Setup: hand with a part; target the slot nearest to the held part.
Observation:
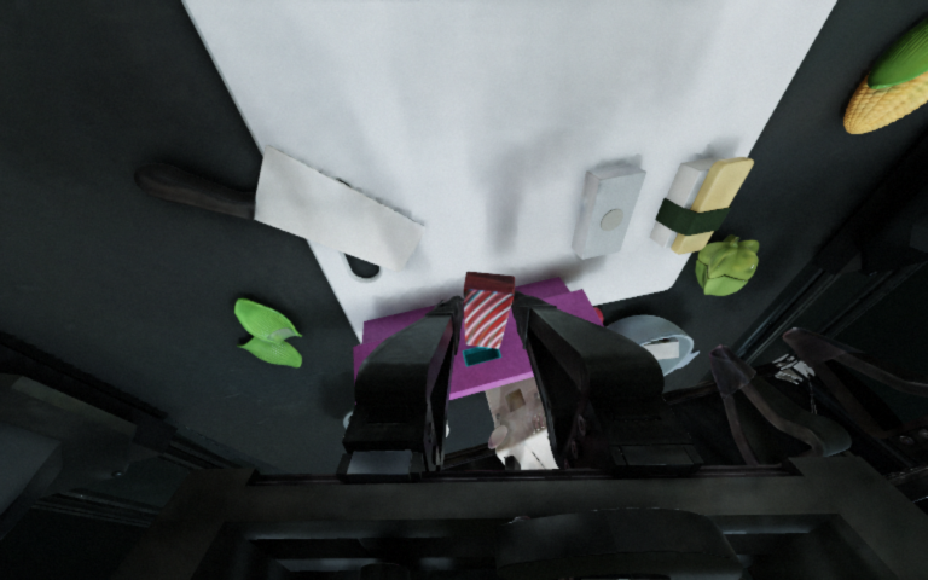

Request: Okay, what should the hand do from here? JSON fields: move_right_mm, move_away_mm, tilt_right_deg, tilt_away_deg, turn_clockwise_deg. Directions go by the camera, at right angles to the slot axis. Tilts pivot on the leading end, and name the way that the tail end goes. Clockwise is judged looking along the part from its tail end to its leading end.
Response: {"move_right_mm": -0.3, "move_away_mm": -5.1, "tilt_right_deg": -1, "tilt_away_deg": -1, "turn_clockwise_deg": -22}
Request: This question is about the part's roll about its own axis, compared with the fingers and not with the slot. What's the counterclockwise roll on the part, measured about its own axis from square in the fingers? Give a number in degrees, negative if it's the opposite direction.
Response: -9
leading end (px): (482, 339)
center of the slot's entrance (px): (481, 354)
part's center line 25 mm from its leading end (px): (484, 325)
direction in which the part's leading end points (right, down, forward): [0.01, 0.53, 0.85]
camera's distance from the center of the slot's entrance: 21.7 cm
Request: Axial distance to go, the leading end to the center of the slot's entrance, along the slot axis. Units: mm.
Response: Hard to tell at this size: roughly 10 to 33 mm. A closer look would help.
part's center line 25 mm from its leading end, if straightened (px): (483, 325)
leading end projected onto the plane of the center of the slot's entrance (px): (482, 347)
